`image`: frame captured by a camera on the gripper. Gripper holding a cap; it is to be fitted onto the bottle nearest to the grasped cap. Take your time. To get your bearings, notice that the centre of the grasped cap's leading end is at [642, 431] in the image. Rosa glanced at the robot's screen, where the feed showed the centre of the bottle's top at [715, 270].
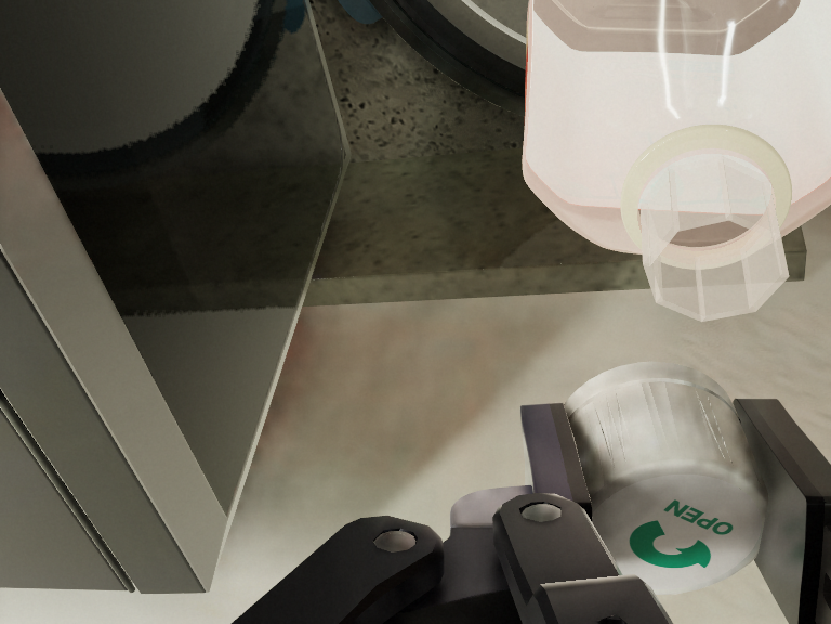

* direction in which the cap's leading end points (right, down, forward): [0.02, -0.58, 0.81]
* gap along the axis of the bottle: 26.0 mm
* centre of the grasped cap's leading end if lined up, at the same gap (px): [729, 376]
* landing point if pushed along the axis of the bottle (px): [638, 326]
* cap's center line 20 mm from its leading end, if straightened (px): [645, 529]

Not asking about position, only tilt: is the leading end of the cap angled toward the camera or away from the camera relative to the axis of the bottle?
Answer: away

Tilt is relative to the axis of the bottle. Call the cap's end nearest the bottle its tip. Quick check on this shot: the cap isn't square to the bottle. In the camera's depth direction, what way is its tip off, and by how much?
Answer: Away from the camera, 6°

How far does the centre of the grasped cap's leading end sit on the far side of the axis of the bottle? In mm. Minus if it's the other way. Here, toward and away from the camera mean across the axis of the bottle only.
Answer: 12.3

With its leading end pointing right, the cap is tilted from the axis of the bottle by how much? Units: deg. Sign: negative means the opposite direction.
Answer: -8

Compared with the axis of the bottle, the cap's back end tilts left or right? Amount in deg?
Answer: right, 8 deg

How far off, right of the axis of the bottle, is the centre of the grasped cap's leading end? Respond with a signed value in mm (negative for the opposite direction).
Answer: -14.5

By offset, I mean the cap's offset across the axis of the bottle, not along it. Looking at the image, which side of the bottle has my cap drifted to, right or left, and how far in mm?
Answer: Left, 14.5 mm
